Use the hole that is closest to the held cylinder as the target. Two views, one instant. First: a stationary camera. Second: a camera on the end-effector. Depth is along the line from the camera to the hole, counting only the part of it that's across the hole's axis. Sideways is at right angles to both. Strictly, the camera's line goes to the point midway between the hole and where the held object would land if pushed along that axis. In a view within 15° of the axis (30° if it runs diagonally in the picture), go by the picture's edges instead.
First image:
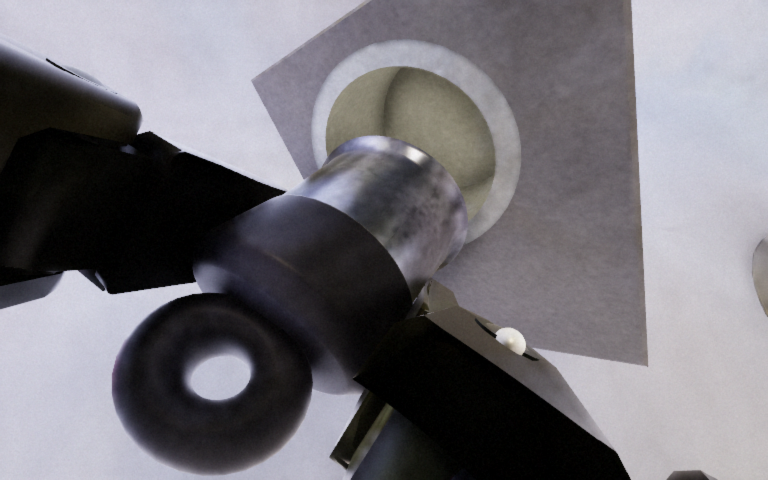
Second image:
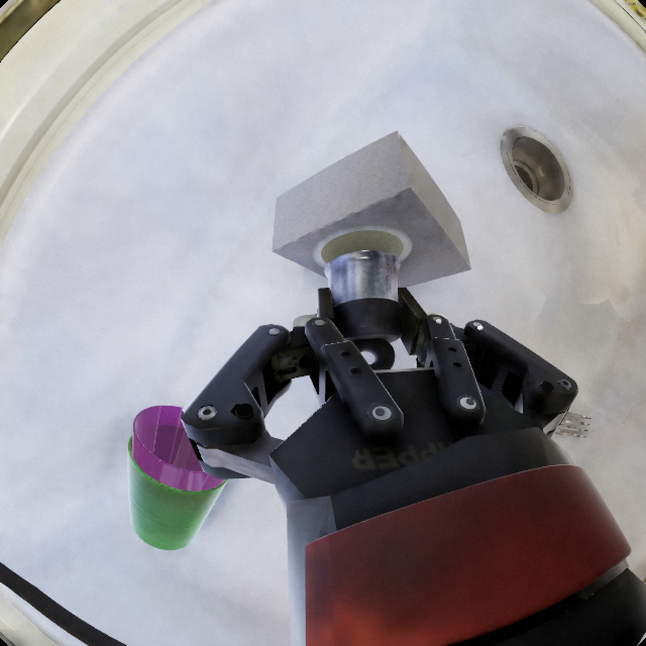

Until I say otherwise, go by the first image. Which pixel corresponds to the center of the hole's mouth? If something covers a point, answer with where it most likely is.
(399, 164)
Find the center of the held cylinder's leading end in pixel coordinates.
(386, 212)
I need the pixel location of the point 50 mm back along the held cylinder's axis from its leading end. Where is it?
(225, 377)
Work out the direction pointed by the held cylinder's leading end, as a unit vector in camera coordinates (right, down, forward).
[0.50, -0.56, 0.66]
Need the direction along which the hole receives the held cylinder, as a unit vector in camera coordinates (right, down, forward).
[0.50, -0.56, 0.66]
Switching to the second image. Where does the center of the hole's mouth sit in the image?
(362, 252)
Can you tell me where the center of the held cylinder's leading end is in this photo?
(362, 268)
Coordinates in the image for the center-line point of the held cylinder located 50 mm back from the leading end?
(367, 357)
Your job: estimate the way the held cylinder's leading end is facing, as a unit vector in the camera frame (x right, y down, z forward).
[-0.01, -0.96, 0.29]
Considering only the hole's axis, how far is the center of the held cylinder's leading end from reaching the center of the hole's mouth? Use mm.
3.0 mm
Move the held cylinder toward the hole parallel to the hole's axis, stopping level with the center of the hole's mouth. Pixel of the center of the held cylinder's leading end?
(362, 263)
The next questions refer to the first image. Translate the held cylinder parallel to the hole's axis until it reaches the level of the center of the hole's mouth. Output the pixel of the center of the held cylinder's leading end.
(391, 207)
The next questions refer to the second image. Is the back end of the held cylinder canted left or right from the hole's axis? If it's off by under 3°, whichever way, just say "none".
none
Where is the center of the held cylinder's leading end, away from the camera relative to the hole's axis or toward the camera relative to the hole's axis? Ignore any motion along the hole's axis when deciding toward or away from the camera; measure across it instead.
Away
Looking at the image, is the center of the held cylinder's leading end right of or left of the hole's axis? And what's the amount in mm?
Left, 0.5 mm
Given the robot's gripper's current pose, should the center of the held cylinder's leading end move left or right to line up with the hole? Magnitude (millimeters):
Right, 0.5 mm
